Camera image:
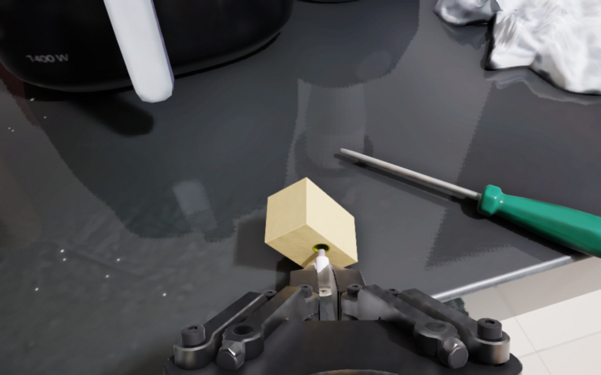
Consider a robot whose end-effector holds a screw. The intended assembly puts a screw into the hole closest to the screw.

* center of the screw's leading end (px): [321, 250]
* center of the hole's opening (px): [321, 248]
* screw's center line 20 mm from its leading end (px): [322, 285]
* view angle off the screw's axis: 62°
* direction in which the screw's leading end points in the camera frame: [-0.01, -0.81, 0.58]

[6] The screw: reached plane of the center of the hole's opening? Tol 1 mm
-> yes
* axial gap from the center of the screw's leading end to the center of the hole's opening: 0.6 mm
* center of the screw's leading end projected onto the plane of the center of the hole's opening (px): [321, 248]

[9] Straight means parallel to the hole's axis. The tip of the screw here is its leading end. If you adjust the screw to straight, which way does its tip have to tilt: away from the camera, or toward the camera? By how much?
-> Away from the camera, 5 degrees

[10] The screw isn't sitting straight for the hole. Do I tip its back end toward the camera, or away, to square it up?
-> Toward

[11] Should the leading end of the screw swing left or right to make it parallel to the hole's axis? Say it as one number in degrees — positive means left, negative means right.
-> -1
